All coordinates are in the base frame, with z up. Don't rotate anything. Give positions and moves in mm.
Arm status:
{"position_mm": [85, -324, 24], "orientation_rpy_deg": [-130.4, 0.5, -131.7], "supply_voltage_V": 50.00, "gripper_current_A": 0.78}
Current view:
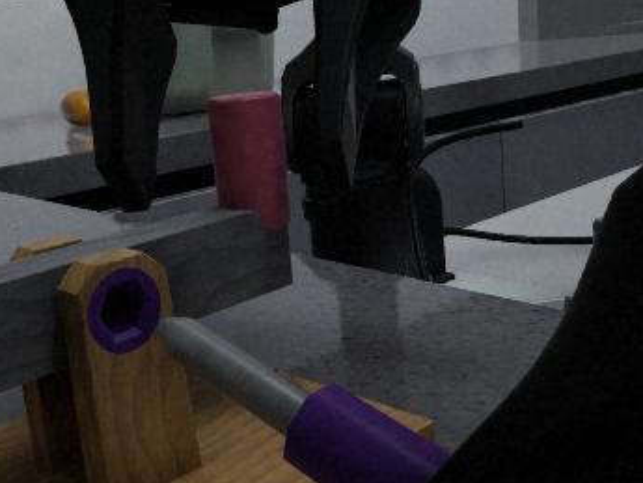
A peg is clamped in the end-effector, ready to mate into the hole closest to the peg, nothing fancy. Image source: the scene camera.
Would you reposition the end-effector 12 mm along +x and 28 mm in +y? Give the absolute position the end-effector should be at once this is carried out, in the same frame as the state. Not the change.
[97, -296, 24]
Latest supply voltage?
50.00 V
